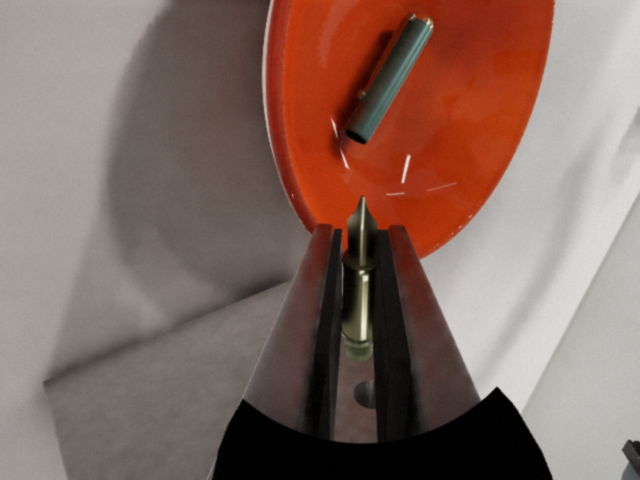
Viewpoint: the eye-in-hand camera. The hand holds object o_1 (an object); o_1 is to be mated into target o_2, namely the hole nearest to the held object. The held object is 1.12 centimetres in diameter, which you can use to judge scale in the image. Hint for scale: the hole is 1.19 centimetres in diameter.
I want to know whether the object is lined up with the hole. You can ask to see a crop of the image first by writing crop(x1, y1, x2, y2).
crop(200, 180, 500, 480)
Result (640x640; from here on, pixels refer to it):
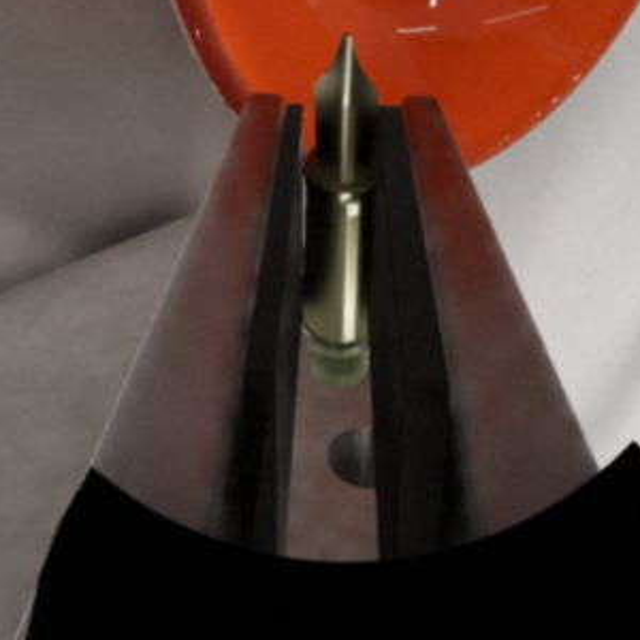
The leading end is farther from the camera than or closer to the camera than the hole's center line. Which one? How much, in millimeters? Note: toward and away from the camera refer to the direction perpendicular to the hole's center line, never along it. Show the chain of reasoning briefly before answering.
Leading end at [338, 362], hole at [365, 457]
Gap along the axis ≈ 21.1 mm
Pushed straight in, it lands at [332, 468]
Its miss has a component of 14.8 px closer to the camera
Scale that way ≈ 5.14 px/mm
Offset = 14.8 / 5.14 = 2.9 mm
=> 2.9 mm closer
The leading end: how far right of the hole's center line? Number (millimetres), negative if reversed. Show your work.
Leading end at [338, 362], hole at [365, 457]
Gap along the axis ≈ 21.1 mm
Pushed straight in, it lands at [332, 468]
Its miss has a component of 32.7 px left
Scale that way ≈ 6.57 px/mm
Offset = 32.7 / 6.57 = 5.0 mm
=> -5.0
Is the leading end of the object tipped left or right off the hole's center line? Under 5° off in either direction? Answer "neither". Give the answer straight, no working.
neither
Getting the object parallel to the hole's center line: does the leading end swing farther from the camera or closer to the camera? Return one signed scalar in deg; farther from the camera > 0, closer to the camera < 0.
-17
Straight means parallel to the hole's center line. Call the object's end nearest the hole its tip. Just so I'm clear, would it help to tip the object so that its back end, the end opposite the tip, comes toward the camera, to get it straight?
No
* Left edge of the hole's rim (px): [327, 452]
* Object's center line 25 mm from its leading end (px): [341, 254]
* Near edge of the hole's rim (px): [364, 488]
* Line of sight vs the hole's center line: 42°
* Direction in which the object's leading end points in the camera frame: [0.05, 0.71, 0.70]
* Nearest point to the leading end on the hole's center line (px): [374, 352]
